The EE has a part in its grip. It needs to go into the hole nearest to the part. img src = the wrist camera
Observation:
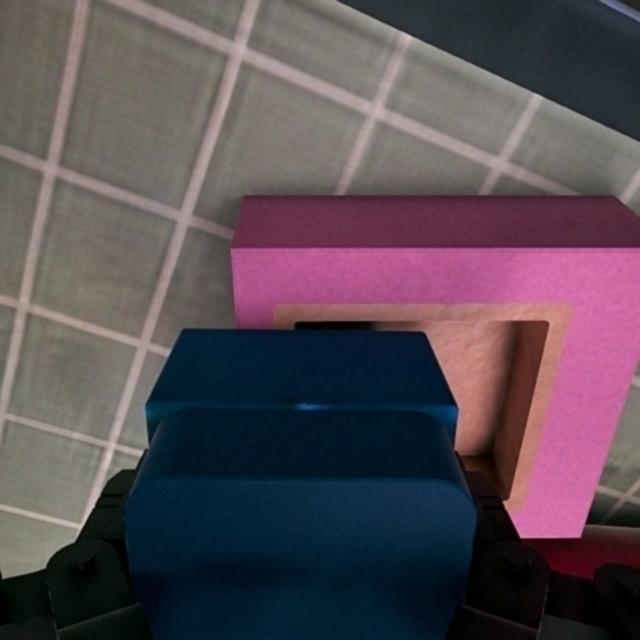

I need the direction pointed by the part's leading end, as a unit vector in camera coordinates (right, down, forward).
[-0.02, -0.37, 0.93]
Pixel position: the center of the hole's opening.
(411, 420)
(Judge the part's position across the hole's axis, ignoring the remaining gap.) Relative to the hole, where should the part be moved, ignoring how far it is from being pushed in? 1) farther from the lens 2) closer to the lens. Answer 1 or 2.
1
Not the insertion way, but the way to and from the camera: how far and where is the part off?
3.8 mm too close to the camera
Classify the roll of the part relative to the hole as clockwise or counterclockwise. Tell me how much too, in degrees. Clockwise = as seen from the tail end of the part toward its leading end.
1° clockwise
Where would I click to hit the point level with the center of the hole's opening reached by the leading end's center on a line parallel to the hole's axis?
(302, 420)
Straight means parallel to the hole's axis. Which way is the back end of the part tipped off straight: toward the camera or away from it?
The back end is tipped toward the camera.
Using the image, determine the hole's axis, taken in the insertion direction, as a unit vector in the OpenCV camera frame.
[-0.02, -0.52, 0.85]
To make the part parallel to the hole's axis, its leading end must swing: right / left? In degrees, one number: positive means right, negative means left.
1
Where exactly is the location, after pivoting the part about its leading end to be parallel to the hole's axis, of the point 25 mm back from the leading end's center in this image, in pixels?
(302, 506)
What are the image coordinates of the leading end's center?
(302, 435)
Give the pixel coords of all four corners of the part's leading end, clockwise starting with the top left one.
(180, 327), (426, 330), (408, 528), (193, 527)
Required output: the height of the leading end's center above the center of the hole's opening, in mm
6.3
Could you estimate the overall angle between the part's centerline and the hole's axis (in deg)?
10
